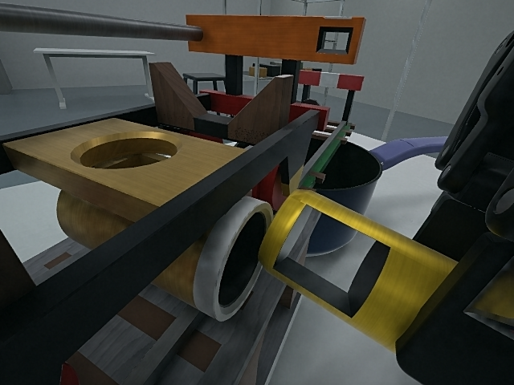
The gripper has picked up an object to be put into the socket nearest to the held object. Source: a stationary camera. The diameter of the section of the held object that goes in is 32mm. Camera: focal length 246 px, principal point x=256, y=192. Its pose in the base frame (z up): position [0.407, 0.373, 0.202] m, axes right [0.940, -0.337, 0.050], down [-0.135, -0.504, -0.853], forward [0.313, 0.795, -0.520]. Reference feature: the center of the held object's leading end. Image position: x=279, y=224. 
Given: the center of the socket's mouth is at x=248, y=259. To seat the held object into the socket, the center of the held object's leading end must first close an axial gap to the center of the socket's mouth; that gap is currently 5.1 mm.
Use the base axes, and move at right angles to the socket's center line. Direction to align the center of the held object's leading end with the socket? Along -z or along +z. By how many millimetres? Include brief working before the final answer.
Move toward the bottom of the picture ≈ 14.8 mm, along [-0.52, -0.48, -0.71]
Move to the far side ≈ -3.4 mm, along [0.51, 0.50, -0.70]
z: 14.8 × -0.71 + -3.4 × -0.7 = -8.1 mm
So: -z, 8.1 mm
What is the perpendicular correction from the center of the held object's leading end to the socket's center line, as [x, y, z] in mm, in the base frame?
[-9.4, -8.7, -8.1]
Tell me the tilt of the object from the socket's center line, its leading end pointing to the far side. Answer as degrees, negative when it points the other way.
-4
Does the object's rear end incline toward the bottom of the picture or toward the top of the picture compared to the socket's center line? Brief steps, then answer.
Leading end at x=279, y=224
30 mm back along its center line: x=361, y=270
If it were straight, that would be at x=367, y=256
The difference has a component of 15.1 px toward the bottom of the picture
At about 3.2 px/mm, that's 15.1 / 3.2 = 4.7 mm
Its rear end leans asin(4.7 / 30) = 9° that way, so its leading end points toward the top of the picture
So: down
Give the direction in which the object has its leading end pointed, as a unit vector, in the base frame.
[-0.63, 0.76, 0.18]
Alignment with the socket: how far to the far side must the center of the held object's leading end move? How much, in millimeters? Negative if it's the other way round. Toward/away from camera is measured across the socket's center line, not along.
-3.4
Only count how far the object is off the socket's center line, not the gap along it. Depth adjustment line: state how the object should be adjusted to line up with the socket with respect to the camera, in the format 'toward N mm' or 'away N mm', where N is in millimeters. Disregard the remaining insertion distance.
toward 3.4 mm
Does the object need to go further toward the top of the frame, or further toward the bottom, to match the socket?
Further toward the bottom
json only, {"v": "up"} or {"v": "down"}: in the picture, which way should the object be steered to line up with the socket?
{"v": "down"}
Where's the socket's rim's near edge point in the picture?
x=228, y=256
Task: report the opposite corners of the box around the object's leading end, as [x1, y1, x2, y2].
[256, 187, 299, 261]
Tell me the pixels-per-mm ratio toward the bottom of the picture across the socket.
3.0
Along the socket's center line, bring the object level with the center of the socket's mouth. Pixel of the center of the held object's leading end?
x=266, y=220
